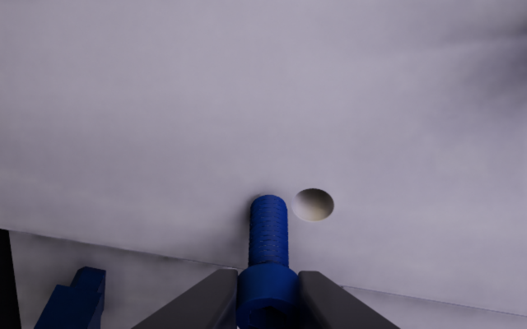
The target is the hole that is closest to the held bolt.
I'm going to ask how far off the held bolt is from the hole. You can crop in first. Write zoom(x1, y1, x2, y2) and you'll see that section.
zoom(140, 139, 330, 329)
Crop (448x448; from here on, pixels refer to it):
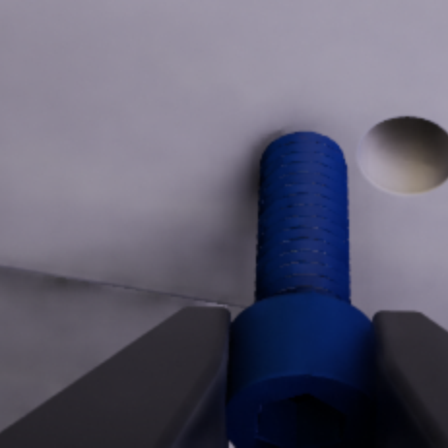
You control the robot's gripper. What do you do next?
Tilt the held bolt's tail end 4° to the left and 7° nearer to the camera, pivoting on its leading end. Move the held bolt 10 mm to the right. Then guide it straight in.
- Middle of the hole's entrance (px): [407, 157]
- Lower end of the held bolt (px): [303, 163]
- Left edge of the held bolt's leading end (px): [259, 161]
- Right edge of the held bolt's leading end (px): [348, 164]
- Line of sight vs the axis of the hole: 38°
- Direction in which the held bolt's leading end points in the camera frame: [0.01, -0.65, 0.76]
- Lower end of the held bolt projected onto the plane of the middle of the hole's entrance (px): [305, 150]
